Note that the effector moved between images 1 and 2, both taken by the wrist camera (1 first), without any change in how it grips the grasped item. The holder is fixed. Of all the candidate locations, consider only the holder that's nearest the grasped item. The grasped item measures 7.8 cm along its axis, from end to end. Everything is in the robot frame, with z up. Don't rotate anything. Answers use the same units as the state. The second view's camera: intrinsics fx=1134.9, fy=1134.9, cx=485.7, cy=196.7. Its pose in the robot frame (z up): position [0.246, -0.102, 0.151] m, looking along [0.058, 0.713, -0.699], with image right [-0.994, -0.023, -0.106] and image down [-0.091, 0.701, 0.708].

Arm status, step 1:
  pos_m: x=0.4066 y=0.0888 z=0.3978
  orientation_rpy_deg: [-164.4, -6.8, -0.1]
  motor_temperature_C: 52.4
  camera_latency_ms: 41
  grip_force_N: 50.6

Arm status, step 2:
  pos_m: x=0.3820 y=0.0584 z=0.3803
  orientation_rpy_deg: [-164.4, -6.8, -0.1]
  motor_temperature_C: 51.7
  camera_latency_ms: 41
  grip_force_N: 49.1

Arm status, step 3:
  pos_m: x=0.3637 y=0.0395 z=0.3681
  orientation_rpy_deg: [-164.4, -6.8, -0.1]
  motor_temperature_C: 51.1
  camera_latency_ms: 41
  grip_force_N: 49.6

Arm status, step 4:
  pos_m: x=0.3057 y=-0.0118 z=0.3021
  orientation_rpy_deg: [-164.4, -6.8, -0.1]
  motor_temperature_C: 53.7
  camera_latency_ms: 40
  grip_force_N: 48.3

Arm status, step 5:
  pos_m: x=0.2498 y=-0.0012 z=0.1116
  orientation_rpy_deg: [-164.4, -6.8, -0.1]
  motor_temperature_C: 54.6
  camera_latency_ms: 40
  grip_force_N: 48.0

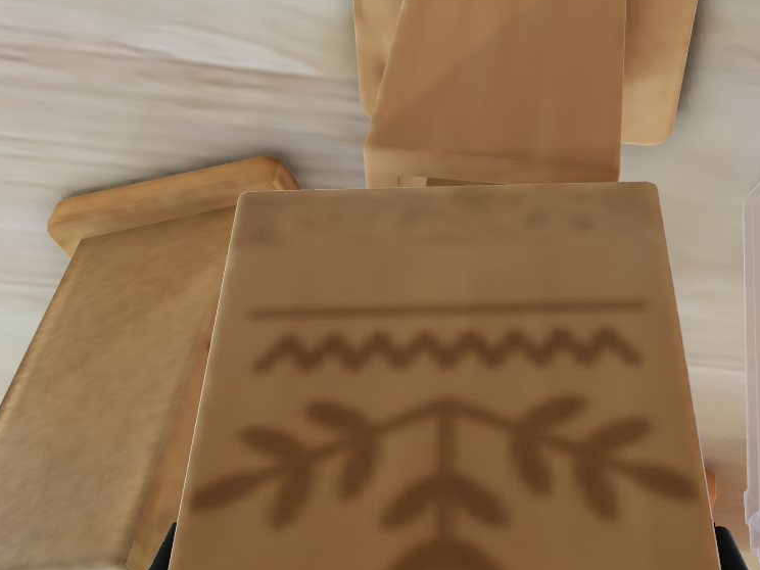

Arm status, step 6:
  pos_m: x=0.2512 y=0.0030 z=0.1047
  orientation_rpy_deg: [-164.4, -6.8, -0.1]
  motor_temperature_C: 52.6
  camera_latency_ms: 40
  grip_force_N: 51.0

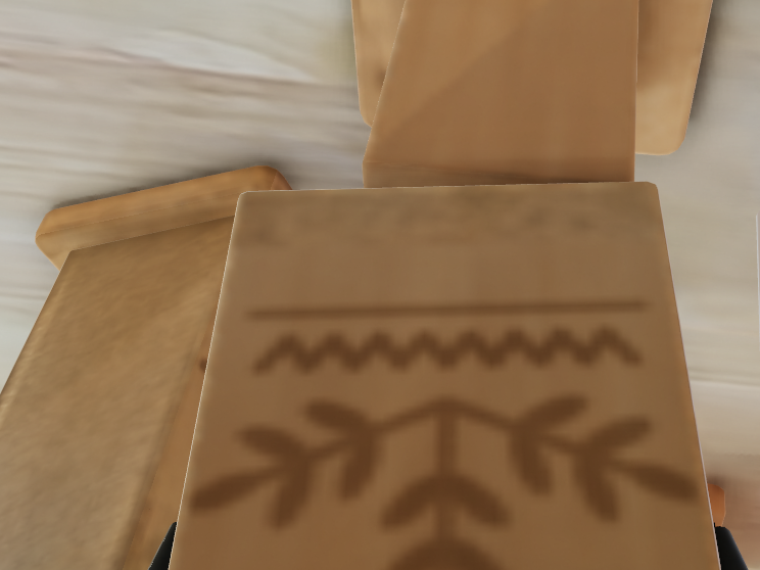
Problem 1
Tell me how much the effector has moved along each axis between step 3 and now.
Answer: x=-0.1125 y=-0.0365 z=-0.2634

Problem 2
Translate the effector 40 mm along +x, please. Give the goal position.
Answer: x=0.2912 y=0.0030 z=0.1047

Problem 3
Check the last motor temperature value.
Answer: 52.6 C

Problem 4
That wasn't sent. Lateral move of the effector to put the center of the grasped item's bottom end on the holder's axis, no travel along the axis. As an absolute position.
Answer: x=0.2482 y=0.0071 z=0.1047
